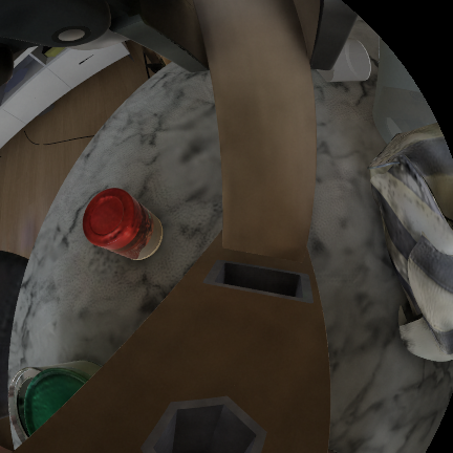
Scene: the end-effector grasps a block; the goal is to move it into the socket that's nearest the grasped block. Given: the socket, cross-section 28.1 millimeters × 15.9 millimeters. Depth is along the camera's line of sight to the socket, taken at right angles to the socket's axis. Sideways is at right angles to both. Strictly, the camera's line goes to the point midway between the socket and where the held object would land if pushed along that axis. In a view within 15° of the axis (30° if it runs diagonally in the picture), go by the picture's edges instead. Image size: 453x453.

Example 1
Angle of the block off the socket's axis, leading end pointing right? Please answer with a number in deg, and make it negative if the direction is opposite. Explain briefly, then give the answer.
Leading end at (264, 245)
50 mm back along its center line: (261, 76)
If it were straight, that would be at (259, 81)
The difference has a component of 2.6 px right
At about 3.52 px/mm, that's 2.6 / 3.52 = 0.7 mm
Its tail end leans asin(0.7 / 50) = 1° that way, so its leading end points left
Final answer: -1
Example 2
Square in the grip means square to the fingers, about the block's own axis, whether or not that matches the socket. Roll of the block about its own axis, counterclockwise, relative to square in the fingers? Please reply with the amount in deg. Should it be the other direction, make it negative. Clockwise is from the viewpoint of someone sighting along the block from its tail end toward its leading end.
1
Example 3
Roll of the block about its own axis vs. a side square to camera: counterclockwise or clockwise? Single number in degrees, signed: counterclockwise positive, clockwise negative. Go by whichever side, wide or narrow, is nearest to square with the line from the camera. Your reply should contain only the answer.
-3
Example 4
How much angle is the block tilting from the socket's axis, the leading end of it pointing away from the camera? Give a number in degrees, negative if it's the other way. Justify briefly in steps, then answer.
Leading end at (264, 245)
50 mm back along its center line: (261, 76)
If it were straight, that would be at (259, 81)
The difference has a component of 7.0 px towards the camera
At about 1.07 px/mm, that's 7.0 / 1.07 = 6.5 mm
Its tail end leans asin(6.5 / 50) = 7° that way, so its leading end points away from the camera
Final answer: 7
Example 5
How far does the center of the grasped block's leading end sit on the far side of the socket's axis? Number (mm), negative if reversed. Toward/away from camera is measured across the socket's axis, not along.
2.7
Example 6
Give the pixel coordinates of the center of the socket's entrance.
(260, 278)
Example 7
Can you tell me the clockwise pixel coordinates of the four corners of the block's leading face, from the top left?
(231, 231), (302, 243), (303, 264), (221, 248)
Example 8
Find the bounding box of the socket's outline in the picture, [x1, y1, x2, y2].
[213, 262, 303, 298]
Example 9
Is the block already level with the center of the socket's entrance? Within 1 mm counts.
No
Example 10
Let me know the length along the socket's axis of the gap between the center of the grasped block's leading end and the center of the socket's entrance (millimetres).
10.0 mm
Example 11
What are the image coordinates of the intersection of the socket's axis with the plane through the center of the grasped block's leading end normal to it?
(264, 248)
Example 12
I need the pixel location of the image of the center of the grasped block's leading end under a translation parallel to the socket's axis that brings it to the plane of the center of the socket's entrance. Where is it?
(261, 274)
